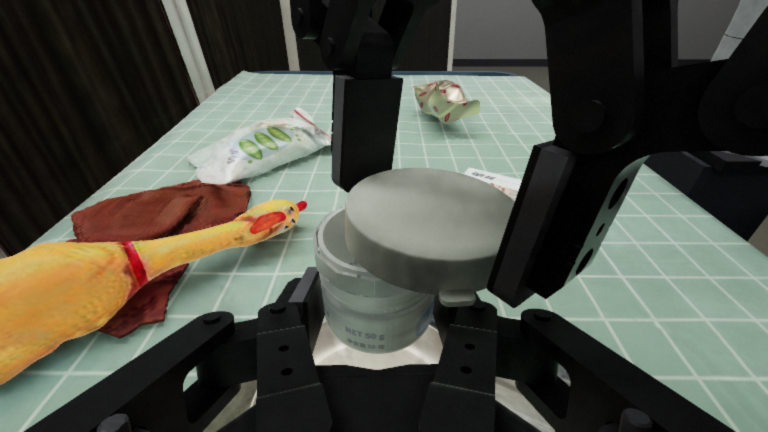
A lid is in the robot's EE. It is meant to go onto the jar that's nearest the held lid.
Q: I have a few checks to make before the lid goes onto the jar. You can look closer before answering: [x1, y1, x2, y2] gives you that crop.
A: [270, 32, 670, 432]
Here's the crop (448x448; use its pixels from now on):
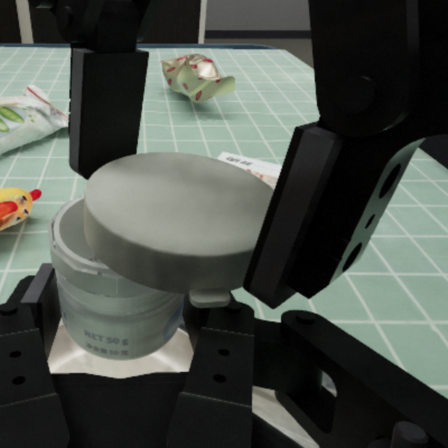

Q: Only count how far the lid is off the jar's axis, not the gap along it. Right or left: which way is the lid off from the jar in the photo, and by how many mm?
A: Right, 18 mm

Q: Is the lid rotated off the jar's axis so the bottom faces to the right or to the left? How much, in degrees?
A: left, 3°

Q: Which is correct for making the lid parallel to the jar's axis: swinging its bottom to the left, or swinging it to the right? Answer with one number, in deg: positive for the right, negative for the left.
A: +3

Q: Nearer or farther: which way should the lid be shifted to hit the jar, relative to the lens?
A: Farther

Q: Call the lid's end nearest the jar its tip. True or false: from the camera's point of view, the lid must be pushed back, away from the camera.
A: True

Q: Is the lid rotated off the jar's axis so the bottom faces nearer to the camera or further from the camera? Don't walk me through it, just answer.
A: nearer

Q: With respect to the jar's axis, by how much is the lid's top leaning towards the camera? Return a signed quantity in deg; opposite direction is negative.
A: -3

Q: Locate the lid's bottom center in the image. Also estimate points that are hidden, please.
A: [180, 231]

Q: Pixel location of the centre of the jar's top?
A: [121, 222]

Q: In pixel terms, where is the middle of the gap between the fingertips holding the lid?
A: [176, 210]

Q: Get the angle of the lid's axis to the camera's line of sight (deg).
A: 55°

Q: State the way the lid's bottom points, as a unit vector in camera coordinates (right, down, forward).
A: [-0.06, 0.85, 0.53]

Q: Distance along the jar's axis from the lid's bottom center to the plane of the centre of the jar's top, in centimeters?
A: 1.3 cm

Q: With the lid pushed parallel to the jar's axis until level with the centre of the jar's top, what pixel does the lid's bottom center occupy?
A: [176, 266]
